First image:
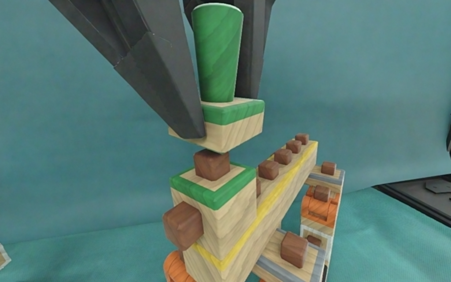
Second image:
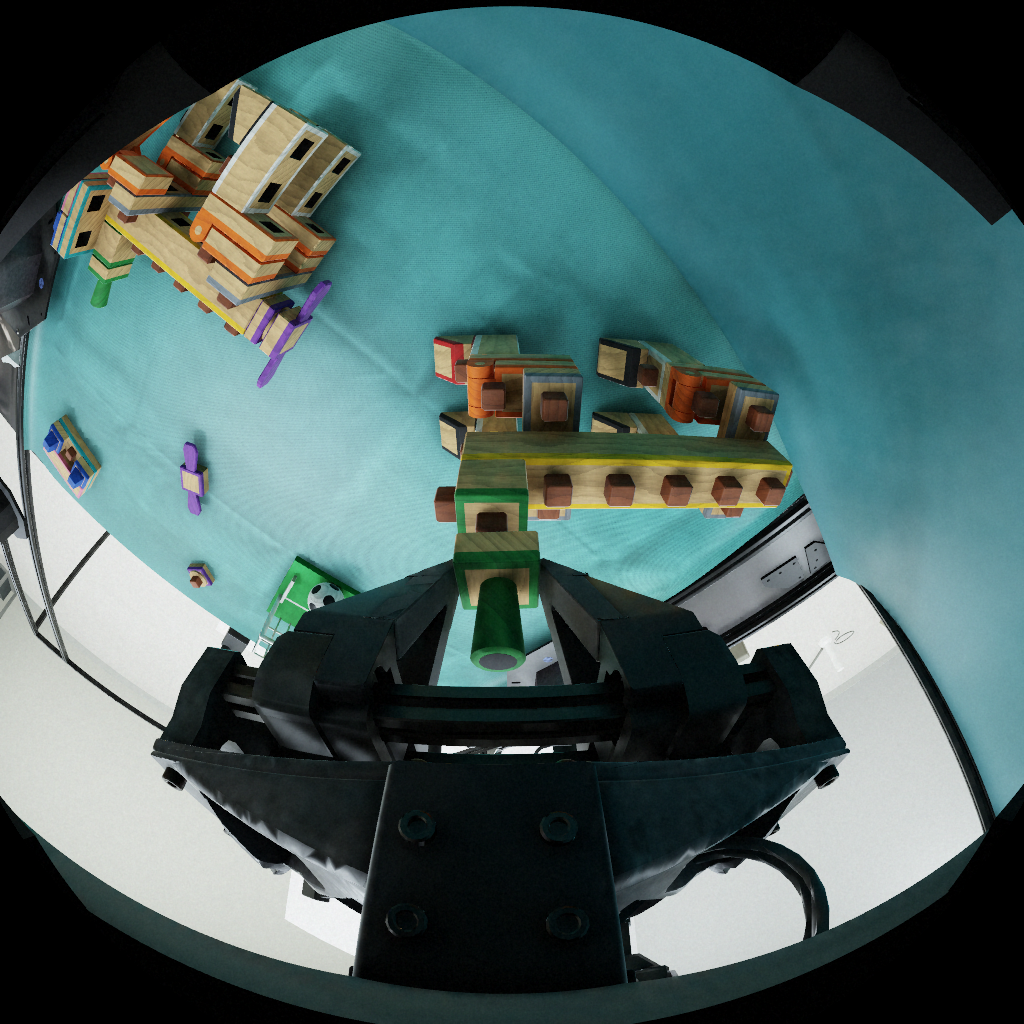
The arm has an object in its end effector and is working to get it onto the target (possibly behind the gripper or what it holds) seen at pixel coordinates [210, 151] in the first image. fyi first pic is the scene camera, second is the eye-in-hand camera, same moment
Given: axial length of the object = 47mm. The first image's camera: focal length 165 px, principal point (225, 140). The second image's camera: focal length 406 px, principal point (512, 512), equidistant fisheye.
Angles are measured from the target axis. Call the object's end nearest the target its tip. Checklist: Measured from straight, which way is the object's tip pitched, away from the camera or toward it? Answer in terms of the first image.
The tip is pitched 5° away from the camera.
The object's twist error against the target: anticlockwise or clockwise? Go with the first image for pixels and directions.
The twist error is anticlockwise.
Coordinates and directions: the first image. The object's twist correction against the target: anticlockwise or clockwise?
The twist correction is clockwise.
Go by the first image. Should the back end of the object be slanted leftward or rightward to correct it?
It should be slanted leftward.
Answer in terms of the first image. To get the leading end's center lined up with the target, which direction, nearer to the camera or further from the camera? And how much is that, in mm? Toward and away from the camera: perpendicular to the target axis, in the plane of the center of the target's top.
Nearer, 0.6 mm
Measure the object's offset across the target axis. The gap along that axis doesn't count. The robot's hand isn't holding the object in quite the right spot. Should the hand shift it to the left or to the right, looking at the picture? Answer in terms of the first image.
It should shift it to the left.
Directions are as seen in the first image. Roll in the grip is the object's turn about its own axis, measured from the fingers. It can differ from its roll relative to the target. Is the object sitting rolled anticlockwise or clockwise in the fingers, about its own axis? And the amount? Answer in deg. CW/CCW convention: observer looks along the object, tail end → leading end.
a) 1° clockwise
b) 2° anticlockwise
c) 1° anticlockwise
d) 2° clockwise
b
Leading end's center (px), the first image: (216, 134)
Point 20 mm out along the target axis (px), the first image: (206, 108)
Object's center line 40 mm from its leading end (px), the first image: (217, 35)
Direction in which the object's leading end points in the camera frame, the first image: [-0.02, 0.93, 0.37]
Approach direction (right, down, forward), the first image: [0.07, 0.95, 0.29]
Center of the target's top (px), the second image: (491, 541)
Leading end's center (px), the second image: (498, 556)
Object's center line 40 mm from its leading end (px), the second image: (498, 643)
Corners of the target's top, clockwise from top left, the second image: (475, 529), (506, 529), (506, 552), (477, 552)
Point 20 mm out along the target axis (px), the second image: (490, 574)
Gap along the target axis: 7.6 mm
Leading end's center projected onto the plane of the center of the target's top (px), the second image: (498, 544)
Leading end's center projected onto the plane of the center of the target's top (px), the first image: (218, 149)
